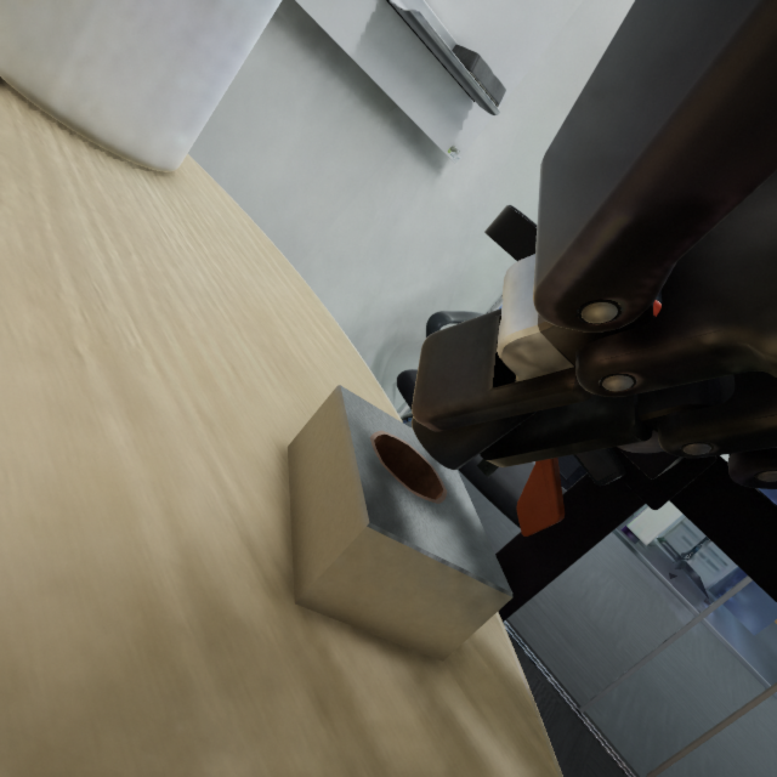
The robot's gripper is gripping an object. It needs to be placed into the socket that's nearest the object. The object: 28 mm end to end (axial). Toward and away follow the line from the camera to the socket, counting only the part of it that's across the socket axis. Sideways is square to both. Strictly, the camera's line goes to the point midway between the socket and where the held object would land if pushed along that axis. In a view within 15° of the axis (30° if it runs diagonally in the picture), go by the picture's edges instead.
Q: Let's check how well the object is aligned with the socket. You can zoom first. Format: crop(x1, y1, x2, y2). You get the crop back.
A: crop(350, 400, 480, 530)
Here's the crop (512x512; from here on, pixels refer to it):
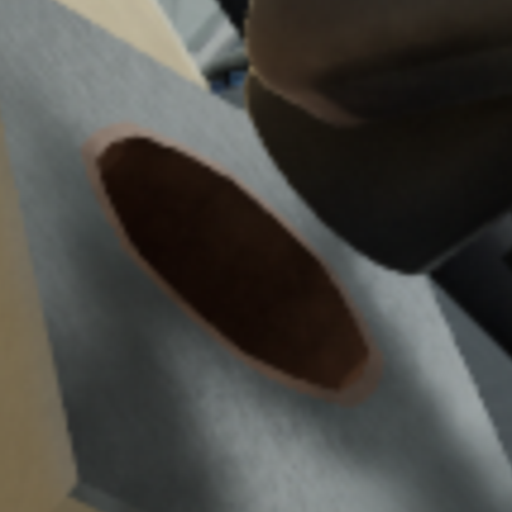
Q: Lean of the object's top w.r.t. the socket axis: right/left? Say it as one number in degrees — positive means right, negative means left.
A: +6
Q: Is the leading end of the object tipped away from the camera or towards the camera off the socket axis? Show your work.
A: If it were straight, the object would be seen about 72° from end-on
It's seen about 69° from end-on
Its top leans 72 - 69 = 3° towards the camera, so its leading end points away from the camera
=> away
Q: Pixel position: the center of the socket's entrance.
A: (235, 258)
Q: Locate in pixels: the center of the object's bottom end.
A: (338, 169)
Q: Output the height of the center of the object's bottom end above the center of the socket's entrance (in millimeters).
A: 8.4 mm
